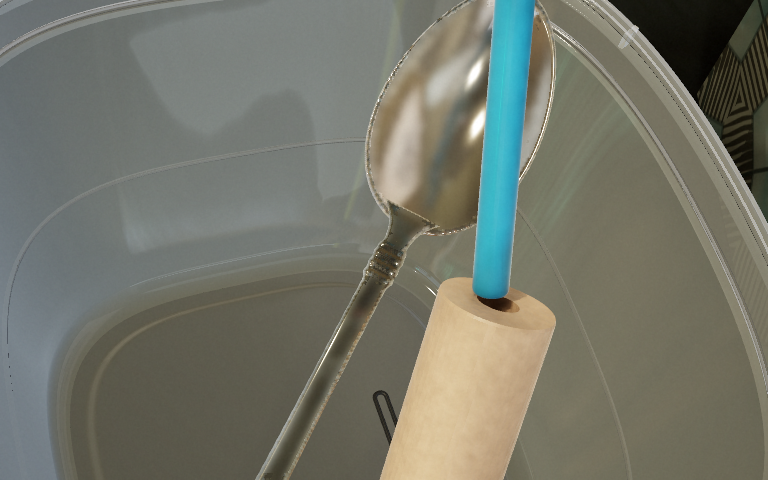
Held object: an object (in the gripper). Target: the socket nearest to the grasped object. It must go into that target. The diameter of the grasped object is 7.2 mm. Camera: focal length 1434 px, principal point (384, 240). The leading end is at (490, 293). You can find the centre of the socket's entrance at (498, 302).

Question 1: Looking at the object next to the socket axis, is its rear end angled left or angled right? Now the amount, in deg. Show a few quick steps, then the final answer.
Leading end at (490, 293)
50 mm back along its center line: (511, 42)
If it were straight, that would be at (569, 46)
The difference has a component of 56.0 px left
At about 5.53 px/mm, that's 56.0 / 5.53 = 10.1 mm
Its rear end leans asin(10.1 / 50) = 12° that way, so its leading end points right
Answer: 12 degrees left
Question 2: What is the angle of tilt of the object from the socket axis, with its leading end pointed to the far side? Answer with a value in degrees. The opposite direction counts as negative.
7
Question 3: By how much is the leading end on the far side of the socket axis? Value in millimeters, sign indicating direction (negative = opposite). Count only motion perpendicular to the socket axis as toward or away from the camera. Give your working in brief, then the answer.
Leading end at (490, 293), socket at (498, 302)
Gap along the axis ≈ 0.9 mm
Pushed straight in, it lands at (488, 297)
Its miss has a component of 2.2 px to the far side
Scale that way ≈ 1.68 px/mm
Offset = 2.2 / 1.68 = 1.3 mm
Answer: 1.3
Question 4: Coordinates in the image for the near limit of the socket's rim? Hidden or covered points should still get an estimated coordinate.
(496, 309)
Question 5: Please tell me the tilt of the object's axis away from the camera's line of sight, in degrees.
65
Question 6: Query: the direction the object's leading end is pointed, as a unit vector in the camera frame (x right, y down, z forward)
[-0.05, 0.92, 0.39]
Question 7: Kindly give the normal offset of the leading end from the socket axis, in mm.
2.4
